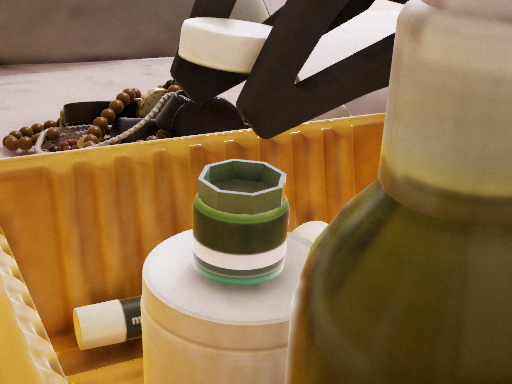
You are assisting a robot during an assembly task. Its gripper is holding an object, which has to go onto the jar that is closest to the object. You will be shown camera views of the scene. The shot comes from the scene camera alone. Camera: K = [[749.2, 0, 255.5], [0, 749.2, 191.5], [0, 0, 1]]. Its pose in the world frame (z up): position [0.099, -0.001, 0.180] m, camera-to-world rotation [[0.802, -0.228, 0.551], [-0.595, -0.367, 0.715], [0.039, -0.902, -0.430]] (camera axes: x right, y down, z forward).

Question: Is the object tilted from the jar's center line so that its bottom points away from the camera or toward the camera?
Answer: toward

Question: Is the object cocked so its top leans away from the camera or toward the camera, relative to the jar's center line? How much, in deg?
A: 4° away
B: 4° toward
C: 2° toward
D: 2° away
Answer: A

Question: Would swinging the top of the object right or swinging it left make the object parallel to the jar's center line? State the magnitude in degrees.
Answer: left, 5°

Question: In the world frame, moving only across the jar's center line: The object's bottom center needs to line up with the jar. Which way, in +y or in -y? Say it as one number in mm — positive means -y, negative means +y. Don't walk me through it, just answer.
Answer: +1.9

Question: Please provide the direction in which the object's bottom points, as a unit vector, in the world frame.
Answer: [-0.12, -0.01, -0.99]

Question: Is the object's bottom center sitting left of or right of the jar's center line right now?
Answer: left

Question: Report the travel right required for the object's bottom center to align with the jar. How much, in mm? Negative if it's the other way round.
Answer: +3.0

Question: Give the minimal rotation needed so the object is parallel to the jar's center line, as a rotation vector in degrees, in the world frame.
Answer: [0, -7, 0]

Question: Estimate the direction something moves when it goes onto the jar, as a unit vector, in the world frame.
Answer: [0.00, 0.00, -1.00]

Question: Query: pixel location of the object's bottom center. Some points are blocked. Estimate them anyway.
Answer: [236, 62]

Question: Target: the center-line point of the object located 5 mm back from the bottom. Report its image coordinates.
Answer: [238, 44]

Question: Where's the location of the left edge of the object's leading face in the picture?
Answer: [178, 54]

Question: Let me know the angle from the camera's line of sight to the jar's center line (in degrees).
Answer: 66°

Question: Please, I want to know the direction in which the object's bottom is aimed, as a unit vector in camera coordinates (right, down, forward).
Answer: [-0.13, 0.93, 0.36]

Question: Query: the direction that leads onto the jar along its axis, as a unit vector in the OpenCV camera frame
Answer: [-0.04, 0.90, 0.43]

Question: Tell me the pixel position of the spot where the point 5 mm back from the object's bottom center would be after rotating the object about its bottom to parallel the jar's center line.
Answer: [236, 44]

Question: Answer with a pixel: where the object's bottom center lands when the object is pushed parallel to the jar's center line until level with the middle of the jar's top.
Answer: [232, 175]
